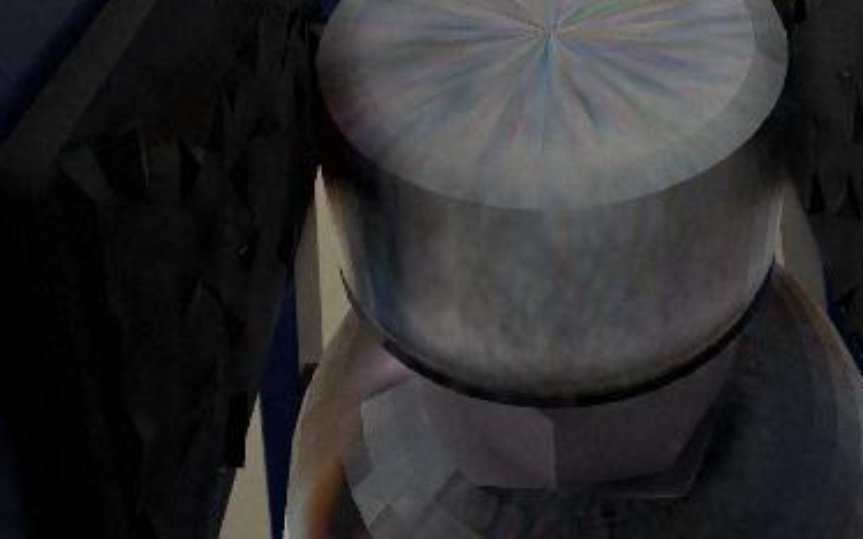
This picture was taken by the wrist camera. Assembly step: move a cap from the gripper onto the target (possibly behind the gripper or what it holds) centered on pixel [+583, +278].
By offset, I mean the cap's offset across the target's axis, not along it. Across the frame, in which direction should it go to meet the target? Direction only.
right
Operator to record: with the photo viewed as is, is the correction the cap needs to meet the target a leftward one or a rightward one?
Rightward
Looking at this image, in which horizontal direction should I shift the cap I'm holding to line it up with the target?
To the right.
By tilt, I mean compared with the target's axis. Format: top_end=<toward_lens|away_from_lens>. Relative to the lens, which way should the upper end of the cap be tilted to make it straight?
top_end=toward_lens
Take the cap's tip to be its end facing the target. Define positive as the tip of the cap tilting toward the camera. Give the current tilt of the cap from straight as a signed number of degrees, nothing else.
11.5
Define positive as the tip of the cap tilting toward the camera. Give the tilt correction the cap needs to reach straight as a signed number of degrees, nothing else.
-11.5
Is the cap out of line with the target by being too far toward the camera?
Yes
